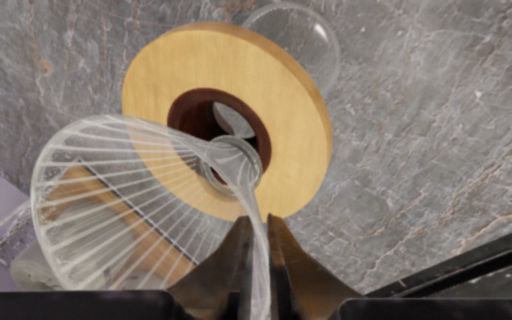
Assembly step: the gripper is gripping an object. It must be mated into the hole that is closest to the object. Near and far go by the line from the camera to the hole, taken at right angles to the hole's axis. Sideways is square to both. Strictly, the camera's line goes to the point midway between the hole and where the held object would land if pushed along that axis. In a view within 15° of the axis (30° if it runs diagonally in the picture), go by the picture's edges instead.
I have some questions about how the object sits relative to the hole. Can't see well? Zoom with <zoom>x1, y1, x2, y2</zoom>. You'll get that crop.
<zoom>150, 30, 440, 320</zoom>
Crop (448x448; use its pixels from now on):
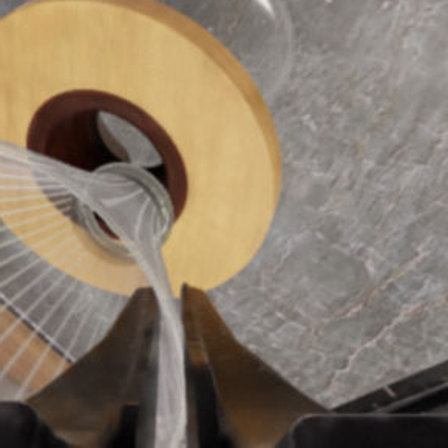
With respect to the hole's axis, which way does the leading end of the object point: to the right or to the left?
right
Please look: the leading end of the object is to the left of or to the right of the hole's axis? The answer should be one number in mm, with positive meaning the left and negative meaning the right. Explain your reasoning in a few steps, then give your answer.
Leading end at [126, 209], hole at [103, 170]
Gap along the axis ≈ 12.9 mm
Pushed straight in, it lands at [141, 188]
Its miss has a component of 40.8 px to the right
Scale that way ≈ 2.88 px/mm
Offset = 40.8 / 2.88 = 14.2 mm
Answer: -14.2
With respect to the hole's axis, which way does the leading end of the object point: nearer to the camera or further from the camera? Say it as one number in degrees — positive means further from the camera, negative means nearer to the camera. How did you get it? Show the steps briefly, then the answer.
If it were straight, the object would be seen about 44° from end-on
It's seen about 33° from end-on
Its rear end leans 44 - 33 = 11° nearer to the camera, so its leading end points further from the camera
Answer: 11
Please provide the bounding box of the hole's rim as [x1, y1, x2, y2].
[45, 110, 165, 224]
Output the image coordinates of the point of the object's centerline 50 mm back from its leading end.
[50, 280]
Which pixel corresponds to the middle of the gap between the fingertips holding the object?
[167, 282]
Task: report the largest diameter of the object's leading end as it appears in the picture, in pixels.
101 px
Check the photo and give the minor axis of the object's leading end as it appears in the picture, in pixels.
85 px
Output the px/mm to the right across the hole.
2.9
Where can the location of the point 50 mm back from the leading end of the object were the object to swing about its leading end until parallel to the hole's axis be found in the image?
[54, 314]
